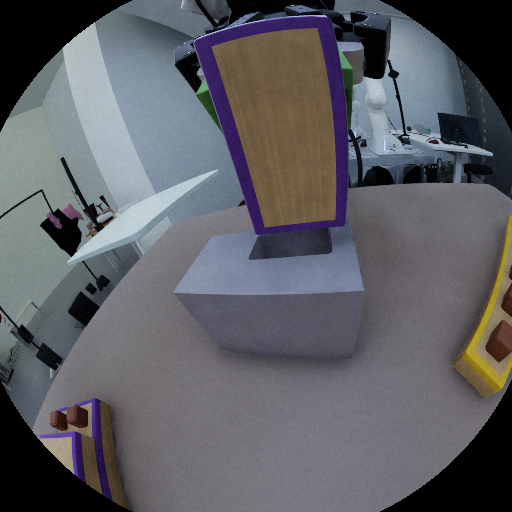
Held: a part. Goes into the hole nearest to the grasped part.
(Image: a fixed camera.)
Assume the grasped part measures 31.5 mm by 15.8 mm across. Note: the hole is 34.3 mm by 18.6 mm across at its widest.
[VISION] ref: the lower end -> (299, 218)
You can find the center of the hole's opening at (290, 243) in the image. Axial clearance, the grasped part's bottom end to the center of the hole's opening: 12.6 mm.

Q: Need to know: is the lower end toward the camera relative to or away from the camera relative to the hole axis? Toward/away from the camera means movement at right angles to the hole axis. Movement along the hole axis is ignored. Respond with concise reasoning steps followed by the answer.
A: Lower end at (299, 218), hole at (290, 243)
Gap along the axis ≈ 12.6 mm
Pushed straight in, it lands at (304, 245)
Its miss has a component of 5.8 px toward the camera
Scale that way ≈ 1.37 px/mm
Offset = 5.8 / 1.37 = 4.2 mm
Answer: toward

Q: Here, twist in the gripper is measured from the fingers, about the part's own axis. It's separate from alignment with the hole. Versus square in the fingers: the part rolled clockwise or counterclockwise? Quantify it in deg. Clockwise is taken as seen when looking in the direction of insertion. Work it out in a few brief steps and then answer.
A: Across its lower end, its midline runs from (257, 223) to (340, 214)
Square in the fingers, that would run from (258, 219) to (341, 218)
So it's rolled about 9° counterclockwise
Answer: counterclockwise, 9°

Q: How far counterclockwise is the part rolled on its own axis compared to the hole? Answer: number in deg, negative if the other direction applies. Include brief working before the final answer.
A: Across its lower end, its midline runs from (257, 223) to (340, 214)
Matched to the hole, that would run from (257, 219) to (341, 217)
So it's rolled about 8° counterclockwise
Answer: 8

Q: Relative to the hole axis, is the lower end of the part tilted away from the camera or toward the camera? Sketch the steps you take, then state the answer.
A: If it were straight, the part would be seen about 63° from end-on
It's seen about 52° from end-on
Its upper end leans 63 - 52 = 11° toward the camera, so its lower end points away from the camera
Answer: away

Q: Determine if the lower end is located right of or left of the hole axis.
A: right

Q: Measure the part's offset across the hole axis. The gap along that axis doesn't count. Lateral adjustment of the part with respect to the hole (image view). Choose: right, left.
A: Left

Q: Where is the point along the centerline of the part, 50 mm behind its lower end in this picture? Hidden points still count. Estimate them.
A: (273, 71)

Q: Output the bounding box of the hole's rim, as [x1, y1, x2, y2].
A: [247, 227, 332, 260]

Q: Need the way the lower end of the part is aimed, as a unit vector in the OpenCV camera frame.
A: [0.23, 0.66, 0.72]

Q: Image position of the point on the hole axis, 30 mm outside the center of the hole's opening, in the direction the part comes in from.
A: (271, 174)

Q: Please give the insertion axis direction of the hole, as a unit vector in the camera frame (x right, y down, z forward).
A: [0.30, 0.77, 0.56]

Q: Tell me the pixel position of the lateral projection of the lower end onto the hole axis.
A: (283, 216)
